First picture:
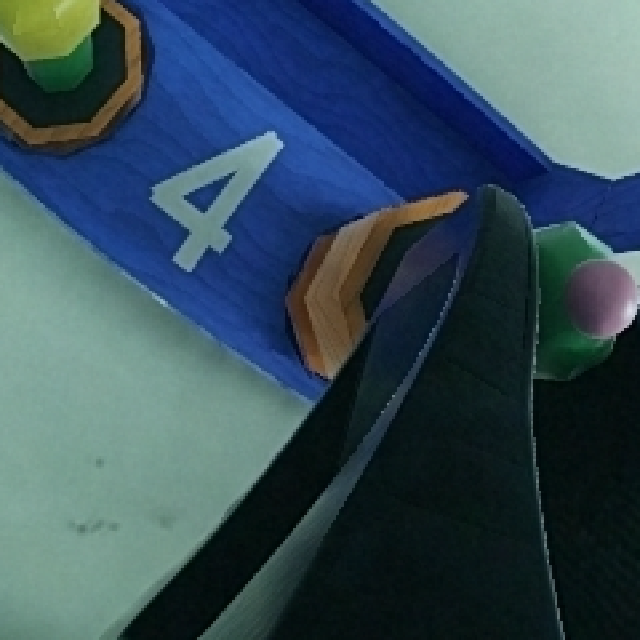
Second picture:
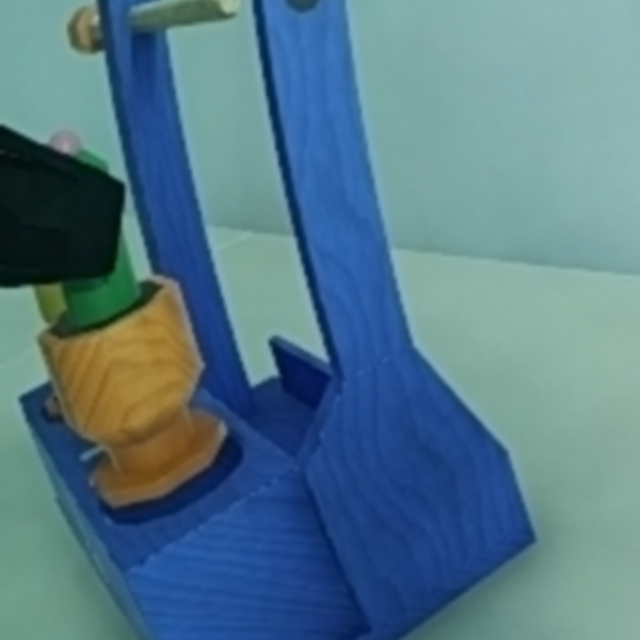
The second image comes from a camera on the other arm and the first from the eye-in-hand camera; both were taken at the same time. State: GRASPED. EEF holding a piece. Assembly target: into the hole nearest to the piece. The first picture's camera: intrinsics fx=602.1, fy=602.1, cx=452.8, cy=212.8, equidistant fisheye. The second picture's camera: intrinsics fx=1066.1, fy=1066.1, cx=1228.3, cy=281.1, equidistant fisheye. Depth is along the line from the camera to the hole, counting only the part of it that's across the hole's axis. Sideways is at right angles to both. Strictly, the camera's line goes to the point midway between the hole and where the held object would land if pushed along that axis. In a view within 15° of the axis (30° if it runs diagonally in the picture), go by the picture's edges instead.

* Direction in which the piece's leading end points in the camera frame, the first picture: [-0.47, 0.16, 0.87]
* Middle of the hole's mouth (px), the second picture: [171, 474]
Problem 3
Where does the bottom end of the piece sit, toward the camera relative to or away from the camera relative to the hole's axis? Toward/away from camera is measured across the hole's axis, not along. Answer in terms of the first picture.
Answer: Toward
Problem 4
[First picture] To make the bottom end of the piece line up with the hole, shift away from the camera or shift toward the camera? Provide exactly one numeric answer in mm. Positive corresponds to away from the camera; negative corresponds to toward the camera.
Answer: 2.9
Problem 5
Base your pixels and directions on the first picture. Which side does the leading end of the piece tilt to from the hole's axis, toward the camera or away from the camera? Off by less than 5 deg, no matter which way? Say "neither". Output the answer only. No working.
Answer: neither
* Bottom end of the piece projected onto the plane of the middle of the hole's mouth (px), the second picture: [164, 473]
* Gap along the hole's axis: 3.2 mm
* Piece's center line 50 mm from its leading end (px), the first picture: [475, 305]
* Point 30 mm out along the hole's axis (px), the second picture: [131, 365]
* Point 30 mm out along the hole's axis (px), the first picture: [431, 308]
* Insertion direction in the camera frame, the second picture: [-0.02, 0.92, 0.38]
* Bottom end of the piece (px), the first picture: [371, 309]
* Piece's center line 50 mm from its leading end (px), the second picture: [96, 277]
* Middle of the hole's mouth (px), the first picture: [378, 310]
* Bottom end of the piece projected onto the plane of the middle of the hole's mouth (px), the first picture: [367, 309]
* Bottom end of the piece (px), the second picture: [160, 462]
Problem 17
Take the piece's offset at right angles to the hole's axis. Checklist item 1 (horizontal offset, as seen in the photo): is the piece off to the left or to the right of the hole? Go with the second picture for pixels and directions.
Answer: Left
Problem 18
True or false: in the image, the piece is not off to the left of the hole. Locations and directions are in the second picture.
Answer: False
